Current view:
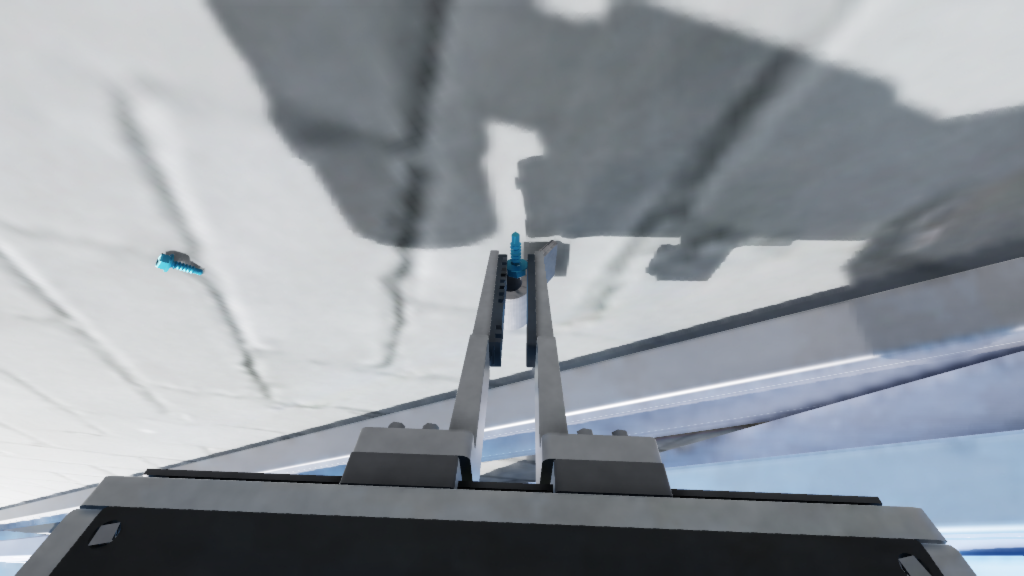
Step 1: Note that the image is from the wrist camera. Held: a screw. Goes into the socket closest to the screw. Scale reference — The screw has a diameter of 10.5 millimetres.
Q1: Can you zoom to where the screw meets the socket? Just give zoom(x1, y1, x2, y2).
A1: zoom(450, 220, 560, 330)
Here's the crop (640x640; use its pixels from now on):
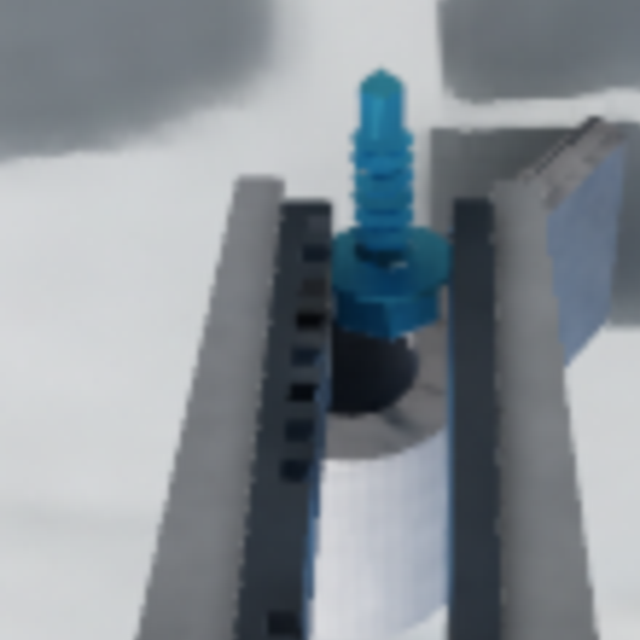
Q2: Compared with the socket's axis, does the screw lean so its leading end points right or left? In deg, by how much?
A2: 0 deg
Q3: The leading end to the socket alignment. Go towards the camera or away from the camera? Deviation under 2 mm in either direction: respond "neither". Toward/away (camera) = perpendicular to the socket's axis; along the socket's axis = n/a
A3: neither
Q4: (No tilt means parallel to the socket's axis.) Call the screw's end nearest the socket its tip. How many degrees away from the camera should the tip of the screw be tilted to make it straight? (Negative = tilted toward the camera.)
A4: 17°
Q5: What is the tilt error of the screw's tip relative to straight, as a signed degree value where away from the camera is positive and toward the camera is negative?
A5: -17°
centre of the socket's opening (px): (348,359)
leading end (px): (385,312)
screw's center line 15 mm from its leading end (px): (382,138)
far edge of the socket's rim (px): (347,304)
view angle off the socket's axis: 39 deg
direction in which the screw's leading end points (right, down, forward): [0.02, 0.81, 0.58]
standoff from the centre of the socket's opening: 6.3 mm
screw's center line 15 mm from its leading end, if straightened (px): (384,176)
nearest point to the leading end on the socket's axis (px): (347,308)
